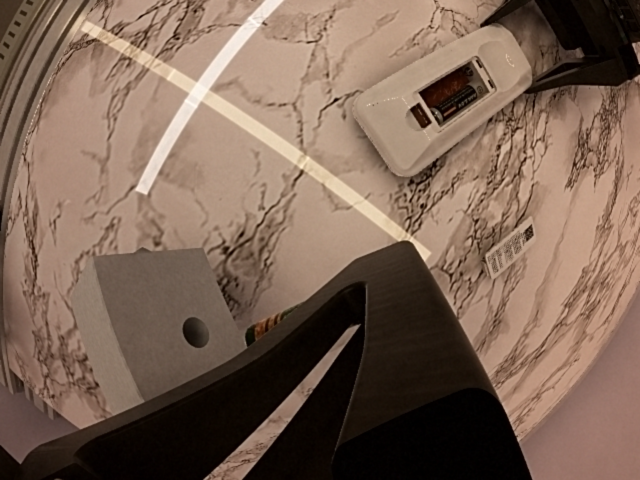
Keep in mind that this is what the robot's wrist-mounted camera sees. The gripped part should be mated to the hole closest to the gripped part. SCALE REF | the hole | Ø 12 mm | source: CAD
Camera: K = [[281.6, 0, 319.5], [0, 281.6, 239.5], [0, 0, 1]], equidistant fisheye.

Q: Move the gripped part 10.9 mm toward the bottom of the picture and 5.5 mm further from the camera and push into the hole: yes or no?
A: No. That move goes the wrong way. Move the gripped part 10.9 mm toward the top of the picture and 5.5 mm further from the camera. Then push it straight in.
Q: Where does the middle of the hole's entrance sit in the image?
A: [196, 332]
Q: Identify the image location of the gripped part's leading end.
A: [256, 342]
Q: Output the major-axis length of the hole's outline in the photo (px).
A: 33 px
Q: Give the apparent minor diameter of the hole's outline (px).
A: 25 px
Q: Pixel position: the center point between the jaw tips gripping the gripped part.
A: [396, 274]
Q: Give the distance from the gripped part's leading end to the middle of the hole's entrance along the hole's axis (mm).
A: 31.1 mm
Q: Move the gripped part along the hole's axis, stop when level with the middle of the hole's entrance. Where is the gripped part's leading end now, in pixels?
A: [198, 364]
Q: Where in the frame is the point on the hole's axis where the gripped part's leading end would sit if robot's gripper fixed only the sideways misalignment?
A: [250, 304]
